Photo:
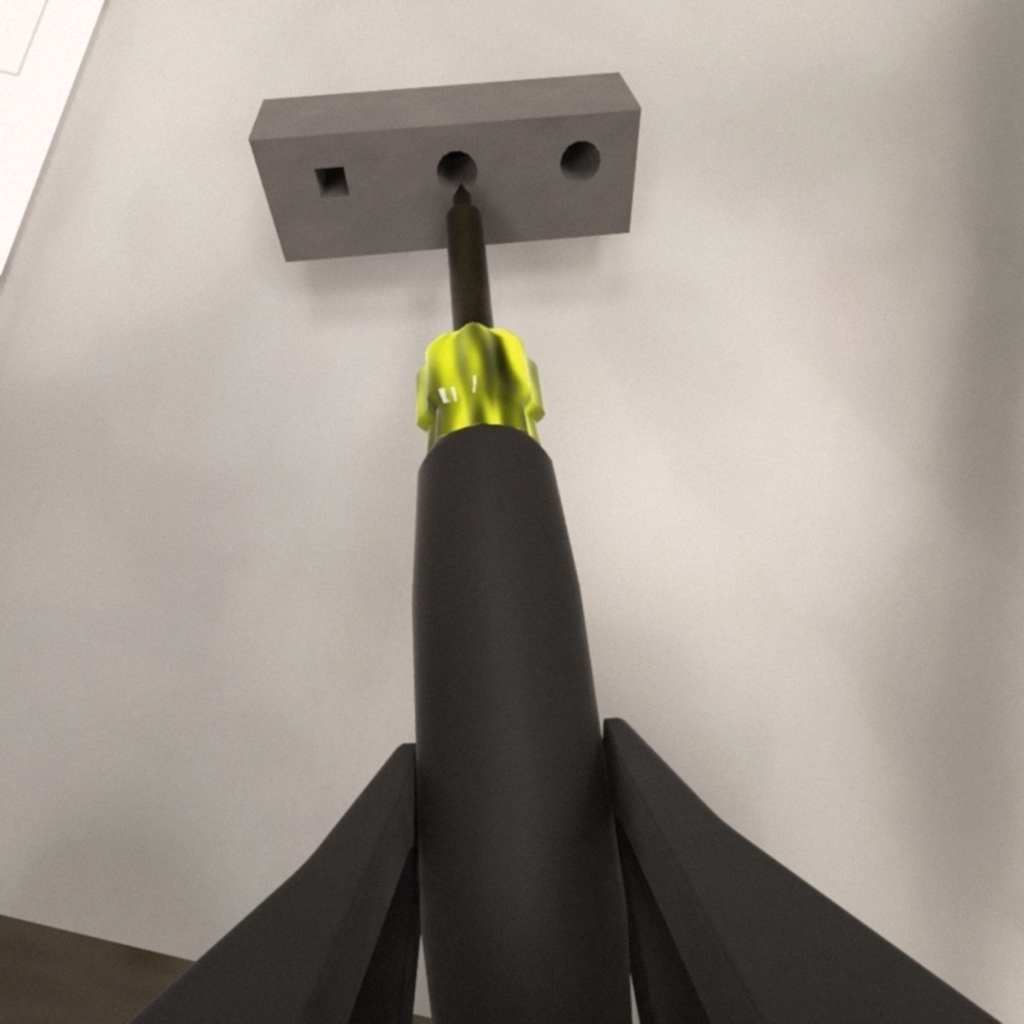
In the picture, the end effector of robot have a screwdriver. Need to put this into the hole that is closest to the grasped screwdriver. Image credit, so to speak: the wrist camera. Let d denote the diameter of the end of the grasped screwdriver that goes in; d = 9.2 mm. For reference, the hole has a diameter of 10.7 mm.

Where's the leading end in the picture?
(460, 183)

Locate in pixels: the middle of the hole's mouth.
(457, 172)

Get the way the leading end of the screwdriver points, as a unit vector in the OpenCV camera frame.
[-0.09, -0.85, 0.52]

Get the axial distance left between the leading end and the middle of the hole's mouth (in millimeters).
1.3

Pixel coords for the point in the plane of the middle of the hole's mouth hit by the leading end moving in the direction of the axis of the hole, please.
(460, 181)

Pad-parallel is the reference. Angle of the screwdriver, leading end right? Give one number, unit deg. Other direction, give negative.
-3

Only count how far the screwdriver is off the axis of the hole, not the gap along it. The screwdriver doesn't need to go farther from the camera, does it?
No, it doesn't.

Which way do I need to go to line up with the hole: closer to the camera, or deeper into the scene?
Closer to the camera.

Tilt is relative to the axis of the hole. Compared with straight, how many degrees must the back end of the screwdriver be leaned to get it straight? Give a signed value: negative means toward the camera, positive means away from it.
-10°

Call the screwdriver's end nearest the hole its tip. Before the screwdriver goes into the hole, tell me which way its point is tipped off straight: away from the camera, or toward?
Toward

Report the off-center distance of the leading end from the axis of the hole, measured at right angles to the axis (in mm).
2.3
